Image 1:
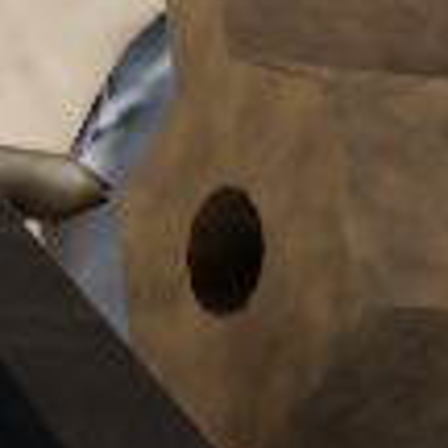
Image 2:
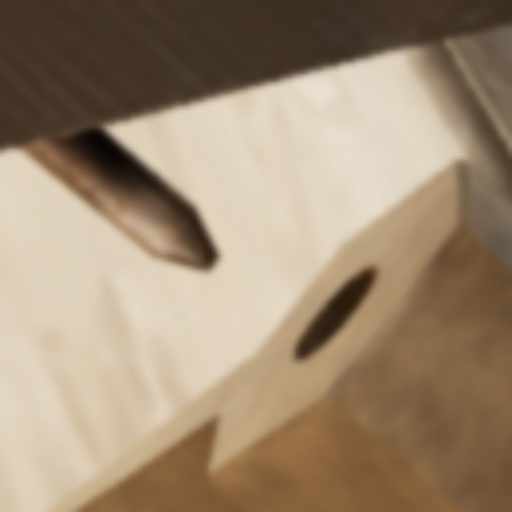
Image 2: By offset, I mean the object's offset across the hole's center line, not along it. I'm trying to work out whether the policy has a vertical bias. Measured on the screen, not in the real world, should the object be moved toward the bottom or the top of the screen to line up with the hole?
Top
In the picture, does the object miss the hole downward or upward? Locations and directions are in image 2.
It misses downward in the picture.
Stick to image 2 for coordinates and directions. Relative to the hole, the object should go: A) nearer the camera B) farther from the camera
A
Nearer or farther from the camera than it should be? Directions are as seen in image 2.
farther
